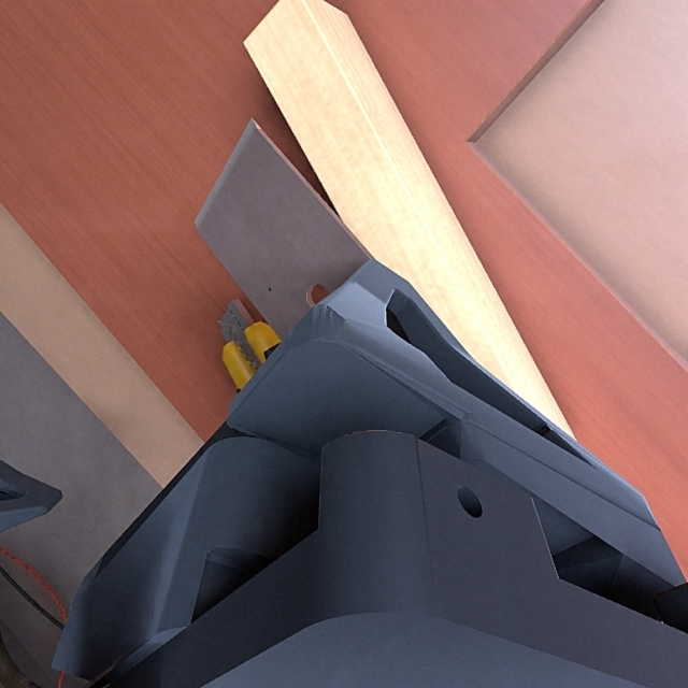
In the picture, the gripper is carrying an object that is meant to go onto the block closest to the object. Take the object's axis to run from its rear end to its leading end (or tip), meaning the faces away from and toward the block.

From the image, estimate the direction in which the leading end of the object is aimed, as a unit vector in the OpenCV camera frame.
[0.53, -0.20, 0.83]

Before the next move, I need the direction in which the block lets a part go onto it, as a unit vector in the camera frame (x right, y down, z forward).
[0.45, -0.32, 0.84]

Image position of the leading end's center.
x=378, y=364

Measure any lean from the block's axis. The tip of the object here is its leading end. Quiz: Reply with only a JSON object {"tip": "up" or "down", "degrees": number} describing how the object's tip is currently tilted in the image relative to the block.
{"tip": "down", "degrees": 6.1}

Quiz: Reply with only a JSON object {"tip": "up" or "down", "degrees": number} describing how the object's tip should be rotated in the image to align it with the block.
{"tip": "up", "degrees": 6.1}

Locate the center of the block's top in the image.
x=452, y=349

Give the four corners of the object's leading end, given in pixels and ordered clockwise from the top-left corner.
x=251, y=117, x=659, y=582, x=518, y=636, x=194, y=221

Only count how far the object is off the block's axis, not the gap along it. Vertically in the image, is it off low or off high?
High

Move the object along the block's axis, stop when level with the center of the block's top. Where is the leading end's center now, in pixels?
x=417, y=329

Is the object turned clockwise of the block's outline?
No.

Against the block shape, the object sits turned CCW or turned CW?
CCW

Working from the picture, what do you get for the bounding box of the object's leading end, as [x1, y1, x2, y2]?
[194, 117, 659, 636]

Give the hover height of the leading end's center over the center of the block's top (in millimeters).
36.3 mm

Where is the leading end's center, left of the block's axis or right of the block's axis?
Left

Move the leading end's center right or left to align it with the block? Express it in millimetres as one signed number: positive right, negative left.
13.1
